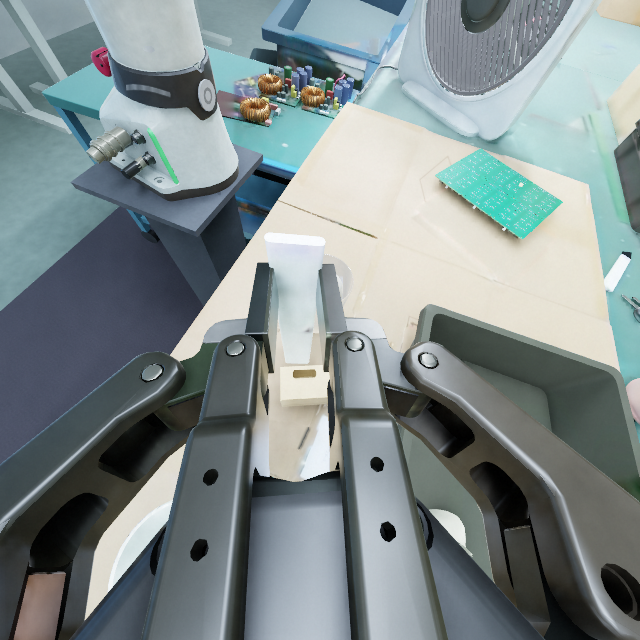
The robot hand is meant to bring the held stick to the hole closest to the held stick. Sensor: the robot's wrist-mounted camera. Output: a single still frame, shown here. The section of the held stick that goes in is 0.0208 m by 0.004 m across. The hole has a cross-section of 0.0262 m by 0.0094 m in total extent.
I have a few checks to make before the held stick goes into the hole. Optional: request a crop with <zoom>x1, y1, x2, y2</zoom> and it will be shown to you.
<zoom>240, 310, 340, 410</zoom>
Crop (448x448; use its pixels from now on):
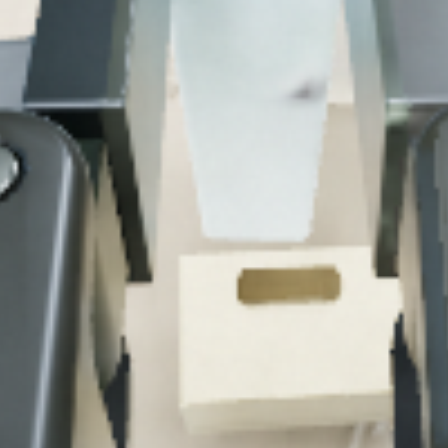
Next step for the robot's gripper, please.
Roll the held stick 3° counterclockwise, as seen from its top. Shift the held stick 9 mm right and 4 mm up in the image. Then push it straight in.
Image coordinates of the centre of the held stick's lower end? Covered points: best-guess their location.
(256, 230)
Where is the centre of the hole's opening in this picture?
(289, 285)
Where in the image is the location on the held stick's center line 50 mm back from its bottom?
(258, 142)
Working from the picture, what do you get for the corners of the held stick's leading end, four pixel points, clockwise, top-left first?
(204, 220), (308, 220), (308, 240), (203, 240)
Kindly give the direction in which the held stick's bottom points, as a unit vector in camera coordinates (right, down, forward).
[-0.09, 0.42, 0.90]
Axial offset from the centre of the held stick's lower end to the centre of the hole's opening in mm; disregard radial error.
Hard to tell from nearly end-on: about 40 to 70 mm. A side view would settle it.
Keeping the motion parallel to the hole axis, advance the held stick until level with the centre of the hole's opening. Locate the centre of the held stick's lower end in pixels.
(251, 302)
